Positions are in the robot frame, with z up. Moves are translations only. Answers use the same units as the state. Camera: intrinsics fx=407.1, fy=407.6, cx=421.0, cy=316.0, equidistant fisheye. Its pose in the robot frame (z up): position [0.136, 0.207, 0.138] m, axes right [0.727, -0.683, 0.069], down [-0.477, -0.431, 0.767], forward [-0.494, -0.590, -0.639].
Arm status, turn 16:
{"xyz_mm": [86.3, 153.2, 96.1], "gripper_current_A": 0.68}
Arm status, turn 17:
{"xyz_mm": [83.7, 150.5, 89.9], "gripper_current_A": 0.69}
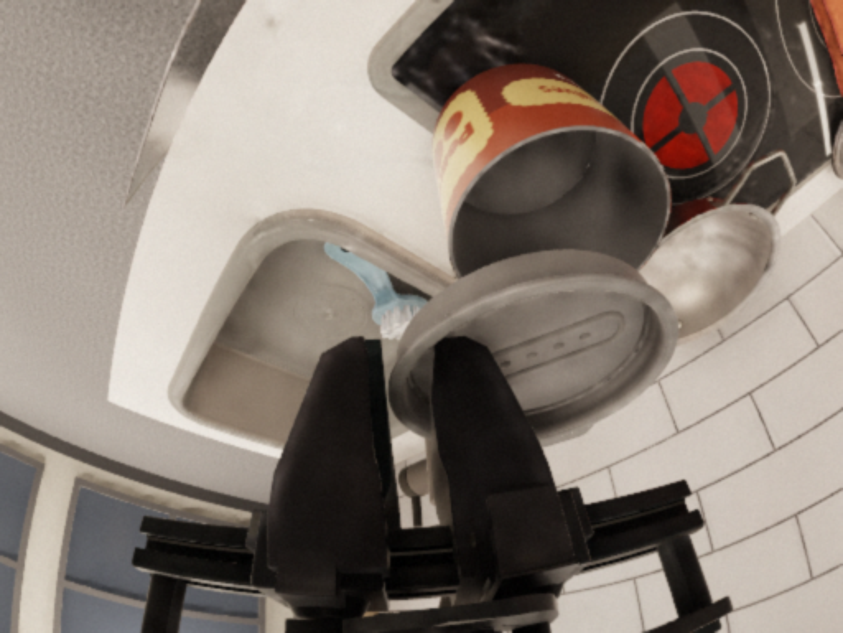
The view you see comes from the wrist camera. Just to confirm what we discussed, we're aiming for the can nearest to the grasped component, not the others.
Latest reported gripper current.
0.69 A
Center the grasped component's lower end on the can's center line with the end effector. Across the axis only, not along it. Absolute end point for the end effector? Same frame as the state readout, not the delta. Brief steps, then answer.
Now at [83.7, 150.5, 89.9]
Move by [18.3, -4.0, 0.0]
x: 83.7 + 18.3 = 102.0
y: 150.5 - 4.0 = 146.5
z: 89.9 + 0.0 = 89.9
Answer: [102.0, 146.5, 89.9]
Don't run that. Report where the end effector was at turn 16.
[86.3, 153.2, 96.1]
